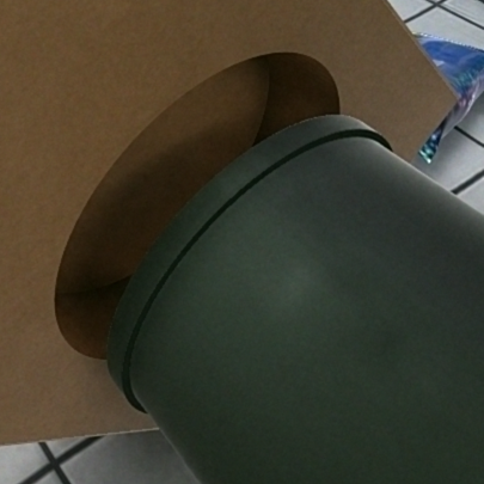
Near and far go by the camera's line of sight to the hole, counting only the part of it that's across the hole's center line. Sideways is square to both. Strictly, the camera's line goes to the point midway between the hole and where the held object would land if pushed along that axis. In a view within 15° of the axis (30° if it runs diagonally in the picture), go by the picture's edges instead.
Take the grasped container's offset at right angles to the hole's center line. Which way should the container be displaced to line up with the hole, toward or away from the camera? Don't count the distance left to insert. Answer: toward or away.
toward
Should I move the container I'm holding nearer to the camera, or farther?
I should move it nearer.
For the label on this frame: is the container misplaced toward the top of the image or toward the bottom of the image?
Bottom
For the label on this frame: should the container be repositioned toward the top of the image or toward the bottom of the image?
Top
